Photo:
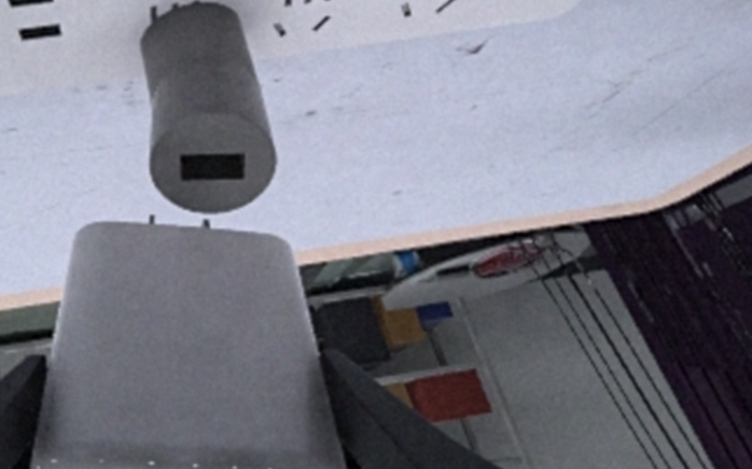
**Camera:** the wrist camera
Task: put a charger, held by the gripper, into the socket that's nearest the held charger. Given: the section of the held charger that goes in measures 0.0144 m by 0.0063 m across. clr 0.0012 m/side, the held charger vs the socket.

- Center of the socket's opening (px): (212, 167)
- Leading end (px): (178, 221)
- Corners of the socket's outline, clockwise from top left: (179, 154), (245, 152), (244, 179), (180, 181)
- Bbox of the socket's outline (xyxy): [179, 152, 245, 181]
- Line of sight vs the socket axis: 37°
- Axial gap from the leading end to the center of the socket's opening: 14.7 mm
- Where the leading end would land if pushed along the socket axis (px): (177, 183)

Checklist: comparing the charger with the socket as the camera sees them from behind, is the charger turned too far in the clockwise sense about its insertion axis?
Yes

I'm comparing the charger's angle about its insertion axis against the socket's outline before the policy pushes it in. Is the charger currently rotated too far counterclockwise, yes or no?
No.

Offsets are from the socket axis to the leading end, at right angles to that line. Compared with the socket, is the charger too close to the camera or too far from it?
Too far

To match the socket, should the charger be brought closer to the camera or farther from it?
Closer

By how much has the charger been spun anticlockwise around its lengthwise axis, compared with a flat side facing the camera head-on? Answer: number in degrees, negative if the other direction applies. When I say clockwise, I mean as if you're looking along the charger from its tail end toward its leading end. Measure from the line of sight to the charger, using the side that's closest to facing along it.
-8

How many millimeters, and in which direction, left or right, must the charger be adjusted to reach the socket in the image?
9.3 mm, right

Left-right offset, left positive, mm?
9.3 mm
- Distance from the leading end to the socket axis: 10.5 mm
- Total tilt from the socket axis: 1°
